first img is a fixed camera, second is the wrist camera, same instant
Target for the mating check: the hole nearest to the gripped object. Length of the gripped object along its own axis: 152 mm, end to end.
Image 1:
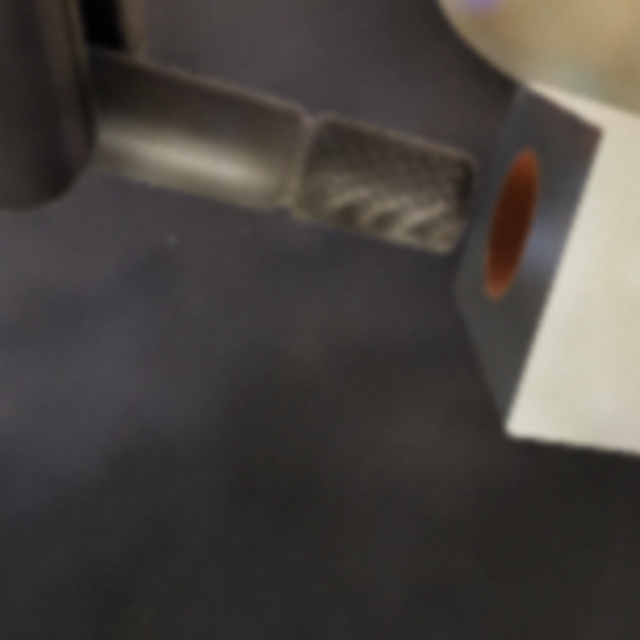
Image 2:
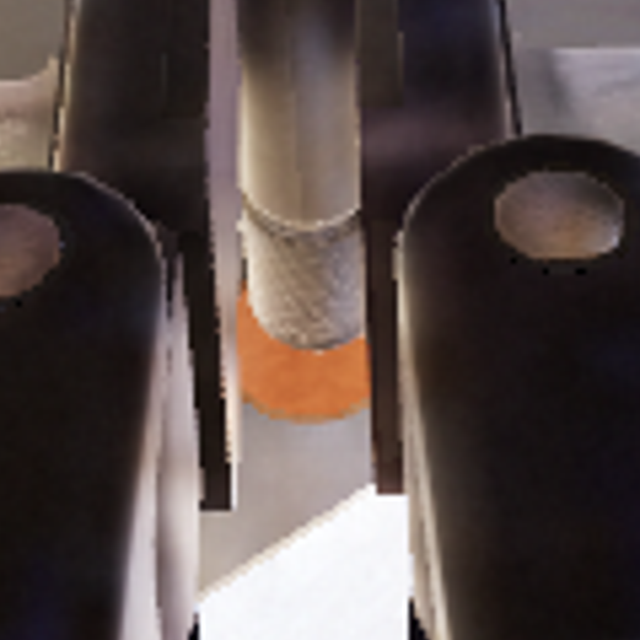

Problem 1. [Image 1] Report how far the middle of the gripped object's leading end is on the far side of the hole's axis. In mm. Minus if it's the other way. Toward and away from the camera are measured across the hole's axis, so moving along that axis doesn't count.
0.1

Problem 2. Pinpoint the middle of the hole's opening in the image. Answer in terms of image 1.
(510, 222)

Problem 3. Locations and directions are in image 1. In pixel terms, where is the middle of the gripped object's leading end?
(462, 205)

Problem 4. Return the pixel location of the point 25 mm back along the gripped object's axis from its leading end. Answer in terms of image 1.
(158, 124)

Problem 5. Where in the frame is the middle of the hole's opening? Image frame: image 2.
(313, 336)

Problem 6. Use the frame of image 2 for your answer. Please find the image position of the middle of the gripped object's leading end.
(316, 302)

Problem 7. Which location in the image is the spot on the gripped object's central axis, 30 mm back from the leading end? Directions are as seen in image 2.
(299, 25)

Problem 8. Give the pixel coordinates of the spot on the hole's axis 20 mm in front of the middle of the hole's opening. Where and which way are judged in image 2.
(298, 168)

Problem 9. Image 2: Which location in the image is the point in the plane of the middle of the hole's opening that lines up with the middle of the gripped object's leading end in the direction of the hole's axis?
(319, 338)

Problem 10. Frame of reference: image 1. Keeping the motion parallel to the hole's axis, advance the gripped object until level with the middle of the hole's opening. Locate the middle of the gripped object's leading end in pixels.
(511, 217)
